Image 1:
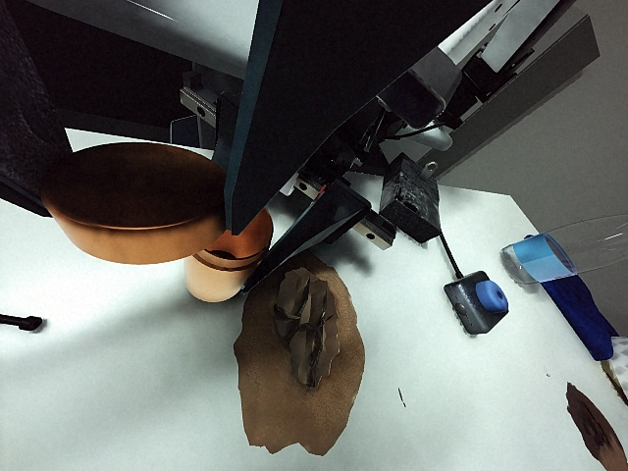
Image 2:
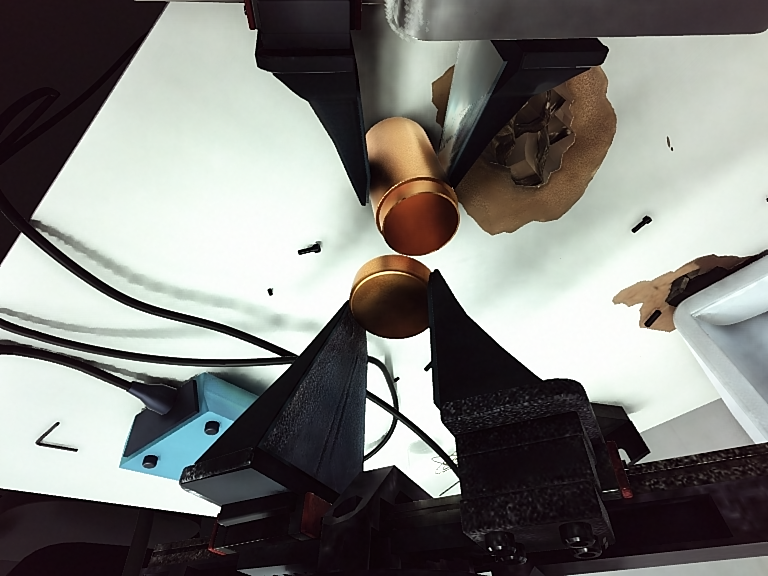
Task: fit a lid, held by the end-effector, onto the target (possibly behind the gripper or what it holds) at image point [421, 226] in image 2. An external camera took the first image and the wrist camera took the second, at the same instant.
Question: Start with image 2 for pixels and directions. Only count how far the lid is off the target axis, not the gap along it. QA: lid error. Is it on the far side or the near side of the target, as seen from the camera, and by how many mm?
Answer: Far side, 15 mm
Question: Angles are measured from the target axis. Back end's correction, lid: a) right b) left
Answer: a
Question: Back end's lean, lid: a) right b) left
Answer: b
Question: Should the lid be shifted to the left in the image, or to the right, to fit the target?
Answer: It should be shifted to the right.
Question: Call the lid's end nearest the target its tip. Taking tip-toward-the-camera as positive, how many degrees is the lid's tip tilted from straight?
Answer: -12 degrees
